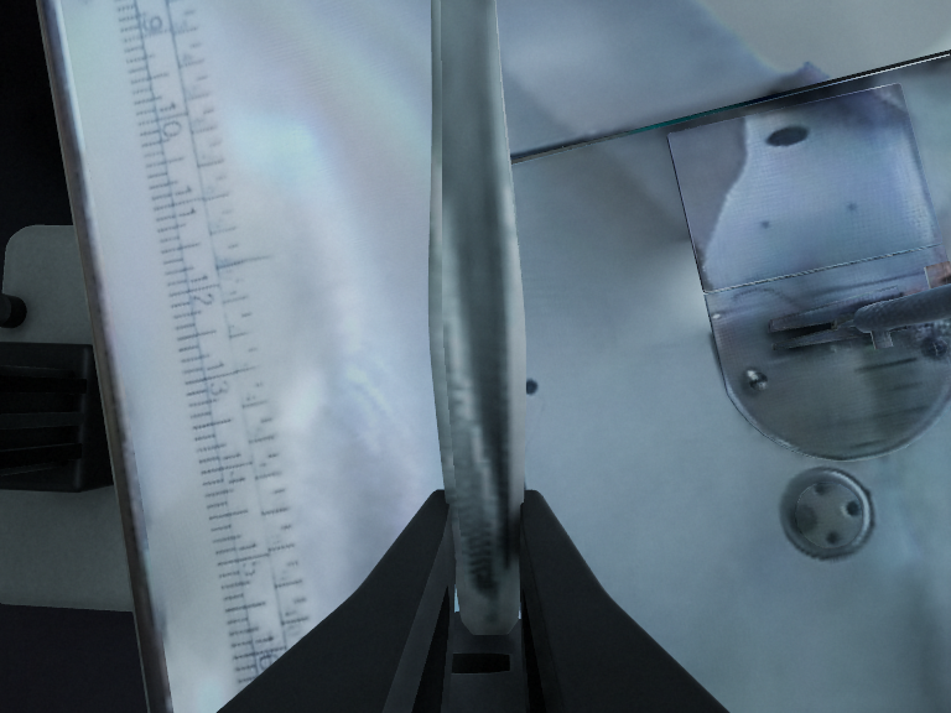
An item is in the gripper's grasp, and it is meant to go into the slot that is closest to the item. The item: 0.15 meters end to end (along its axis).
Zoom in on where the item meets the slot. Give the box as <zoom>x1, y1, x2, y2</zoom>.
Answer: <zoom>300, 423, 590, 713</zoom>
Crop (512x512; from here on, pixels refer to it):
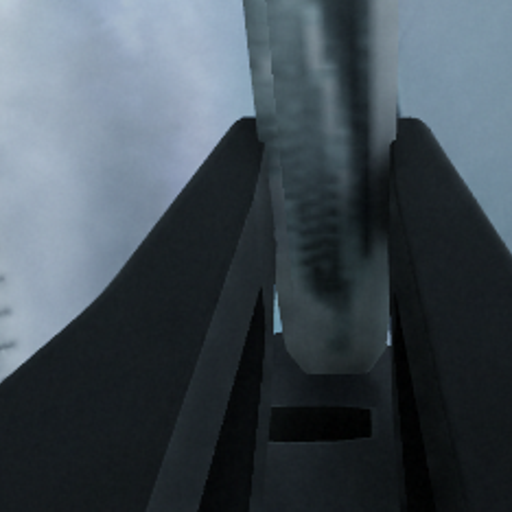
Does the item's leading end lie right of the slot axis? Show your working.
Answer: Leading end at (336, 359), slot at (312, 423)
Gap along the axis ≈ 3.9 mm
Pushed straight in, it lands at (338, 385)
Its miss has a component of 28.1 px right
Scale that way ≈ 9.04 px/mm
Offset = 28.1 / 9.04 = 3.1 mm
Answer: yes
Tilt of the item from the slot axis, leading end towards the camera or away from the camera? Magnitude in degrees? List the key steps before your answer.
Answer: If it were straight, the item would be seen about 45° from end-on
It's seen about 25° from end-on
Its tail end leans 45 - 25 = 20° towards the camera, so its leading end points away from the camera
Answer: 20° away
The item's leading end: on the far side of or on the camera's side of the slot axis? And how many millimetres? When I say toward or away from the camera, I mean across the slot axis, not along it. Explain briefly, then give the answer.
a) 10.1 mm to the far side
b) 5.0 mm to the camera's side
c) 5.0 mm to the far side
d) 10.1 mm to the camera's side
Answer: Leading end at (336, 359), slot at (312, 423)
Gap along the axis ≈ 3.9 mm
Pushed straight in, it lands at (338, 385)
Its miss has a component of 36.3 px away from the camera
Scale that way ≈ 7.22 px/mm
Offset = 36.3 / 7.22 = 5.0 mm
Answer: c
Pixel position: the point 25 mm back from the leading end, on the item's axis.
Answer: (332, 240)
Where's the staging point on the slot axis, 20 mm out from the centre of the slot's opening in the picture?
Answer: (302, 276)
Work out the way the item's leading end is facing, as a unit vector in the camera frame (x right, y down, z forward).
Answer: [0.03, 0.74, 0.67]
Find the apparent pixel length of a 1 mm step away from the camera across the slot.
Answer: 7.5
